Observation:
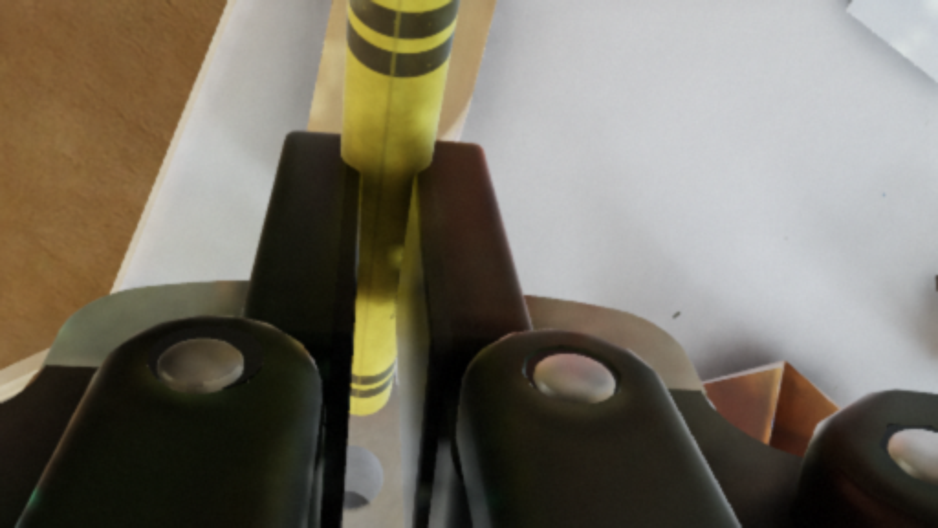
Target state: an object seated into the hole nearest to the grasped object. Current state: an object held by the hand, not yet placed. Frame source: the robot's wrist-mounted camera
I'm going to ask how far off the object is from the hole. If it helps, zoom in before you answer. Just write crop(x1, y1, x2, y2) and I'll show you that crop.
crop(190, 178, 540, 528)
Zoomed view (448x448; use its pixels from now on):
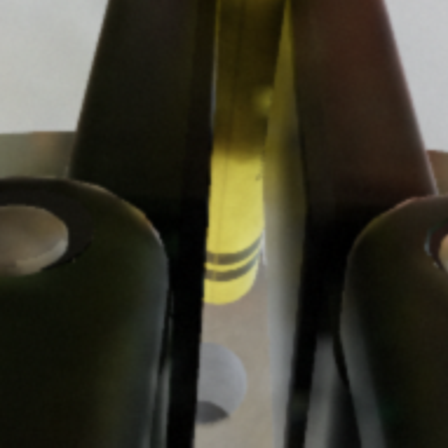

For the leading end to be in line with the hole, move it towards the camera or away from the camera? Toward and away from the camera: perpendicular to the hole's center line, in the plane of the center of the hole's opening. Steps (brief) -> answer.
Leading end at (217, 269), hole at (203, 382)
Gap along the axis ≈ 24.9 mm
Pushed straight in, it lands at (206, 366)
Its miss has a component of 15.9 px away from the camera
Scale that way ≈ 7.74 px/mm
Offset = 15.9 / 7.74 = 2.1 mm
So: towards

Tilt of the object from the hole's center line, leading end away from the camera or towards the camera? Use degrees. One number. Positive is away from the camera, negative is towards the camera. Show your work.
Leading end at (217, 269)
30 mm back along its center line: (233, 125)
If it were straight, that would be at (237, 103)
The difference has a component of 21.7 px towards the camera
At about 9.51 px/mm, that's 21.7 / 9.51 = 2.3 mm
Its back end leans asin(2.3 / 30) = 4° that way, so its leading end points away from the camera
So: +4
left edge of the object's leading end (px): (178, 265)
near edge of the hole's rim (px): (198, 423)
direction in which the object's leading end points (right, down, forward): [-0.14, 0.52, 0.84]
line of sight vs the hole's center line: 23 degrees
